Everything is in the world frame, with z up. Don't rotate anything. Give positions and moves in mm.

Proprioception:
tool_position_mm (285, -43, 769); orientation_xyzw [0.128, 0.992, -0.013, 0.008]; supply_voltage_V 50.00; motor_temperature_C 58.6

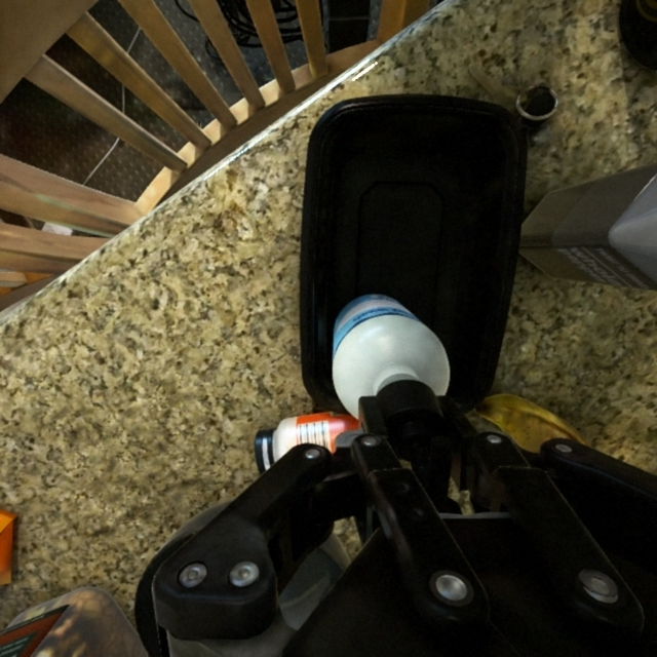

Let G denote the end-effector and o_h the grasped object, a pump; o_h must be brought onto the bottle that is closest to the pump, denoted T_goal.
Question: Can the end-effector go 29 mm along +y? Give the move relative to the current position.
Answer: (0, 29, 0)
